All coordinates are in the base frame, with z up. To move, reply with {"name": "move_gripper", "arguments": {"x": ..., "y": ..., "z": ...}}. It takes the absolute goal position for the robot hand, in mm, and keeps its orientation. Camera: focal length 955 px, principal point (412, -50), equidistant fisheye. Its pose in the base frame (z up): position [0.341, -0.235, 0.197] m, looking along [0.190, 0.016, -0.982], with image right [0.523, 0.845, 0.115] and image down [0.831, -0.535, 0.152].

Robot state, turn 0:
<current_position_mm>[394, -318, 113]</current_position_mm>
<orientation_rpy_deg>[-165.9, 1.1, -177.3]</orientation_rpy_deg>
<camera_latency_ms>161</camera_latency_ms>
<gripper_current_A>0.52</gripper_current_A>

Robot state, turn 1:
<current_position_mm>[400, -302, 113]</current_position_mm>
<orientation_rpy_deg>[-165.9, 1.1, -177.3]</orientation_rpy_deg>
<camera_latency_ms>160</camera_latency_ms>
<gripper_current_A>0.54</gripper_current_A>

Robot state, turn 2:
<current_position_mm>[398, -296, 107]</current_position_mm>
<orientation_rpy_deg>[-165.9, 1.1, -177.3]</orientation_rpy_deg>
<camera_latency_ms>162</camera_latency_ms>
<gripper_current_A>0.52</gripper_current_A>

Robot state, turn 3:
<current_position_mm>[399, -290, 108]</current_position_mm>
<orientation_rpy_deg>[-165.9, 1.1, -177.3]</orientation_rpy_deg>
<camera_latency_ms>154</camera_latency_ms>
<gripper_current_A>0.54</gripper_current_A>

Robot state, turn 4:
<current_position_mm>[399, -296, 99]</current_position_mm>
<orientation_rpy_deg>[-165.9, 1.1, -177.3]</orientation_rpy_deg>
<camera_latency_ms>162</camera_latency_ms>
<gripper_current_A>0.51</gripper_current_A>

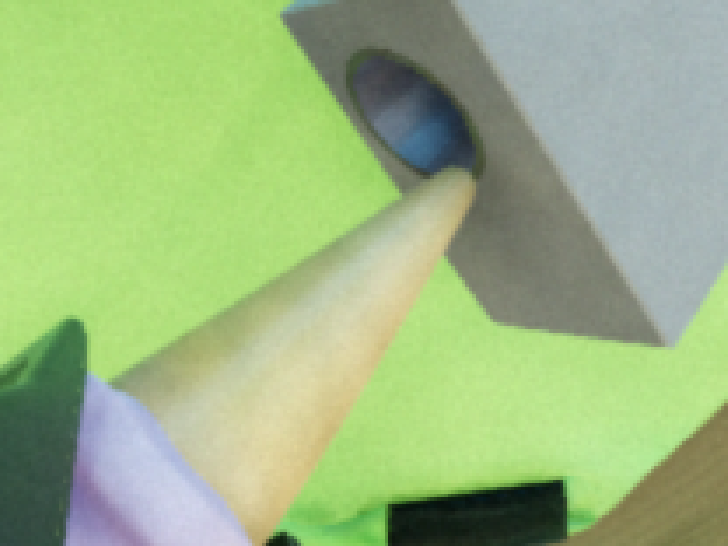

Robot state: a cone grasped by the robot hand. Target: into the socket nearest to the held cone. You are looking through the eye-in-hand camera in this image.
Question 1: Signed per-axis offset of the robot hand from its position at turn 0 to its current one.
[5, 22, -14]

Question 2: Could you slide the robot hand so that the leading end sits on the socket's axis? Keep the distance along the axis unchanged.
{"name": "move_gripper", "arguments": {"x": 390, "y": -300, "z": 93}}

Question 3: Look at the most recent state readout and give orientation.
[-165.9, 1.1, -177.3]
